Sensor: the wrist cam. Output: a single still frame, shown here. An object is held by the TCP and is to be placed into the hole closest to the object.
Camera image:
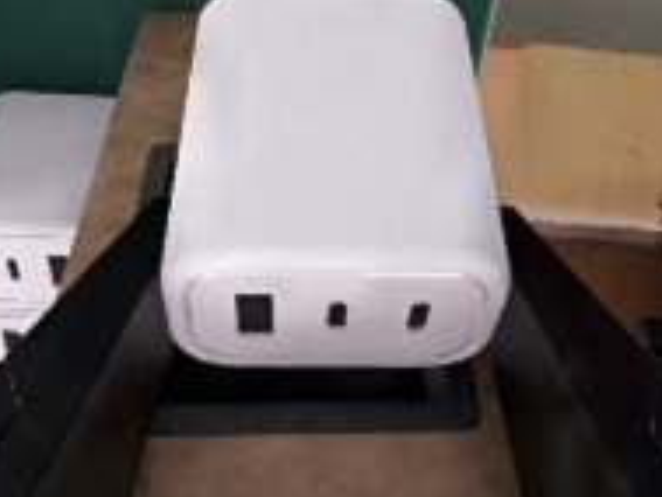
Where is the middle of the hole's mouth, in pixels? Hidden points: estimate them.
[289, 262]

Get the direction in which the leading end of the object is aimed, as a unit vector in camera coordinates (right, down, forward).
[-0.06, 0.68, 0.73]

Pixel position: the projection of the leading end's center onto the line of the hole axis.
[289, 218]

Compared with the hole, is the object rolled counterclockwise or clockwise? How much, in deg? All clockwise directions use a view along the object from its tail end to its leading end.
1 degree clockwise

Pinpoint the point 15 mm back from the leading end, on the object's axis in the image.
[333, 164]

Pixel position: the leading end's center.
[329, 221]

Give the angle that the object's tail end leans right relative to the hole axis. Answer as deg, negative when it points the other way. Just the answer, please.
1

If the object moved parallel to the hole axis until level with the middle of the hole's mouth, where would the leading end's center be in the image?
[327, 264]

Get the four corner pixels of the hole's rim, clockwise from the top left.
[169, 158], [409, 159], [450, 400], [121, 405]

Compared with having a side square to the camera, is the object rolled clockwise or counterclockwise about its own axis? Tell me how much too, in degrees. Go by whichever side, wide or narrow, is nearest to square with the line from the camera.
4 degrees counterclockwise

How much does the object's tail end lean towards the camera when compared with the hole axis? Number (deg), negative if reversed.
11

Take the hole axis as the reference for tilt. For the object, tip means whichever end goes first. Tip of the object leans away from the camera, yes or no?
Yes

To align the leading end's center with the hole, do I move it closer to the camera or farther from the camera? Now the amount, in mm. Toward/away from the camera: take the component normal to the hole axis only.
0.5 mm farther
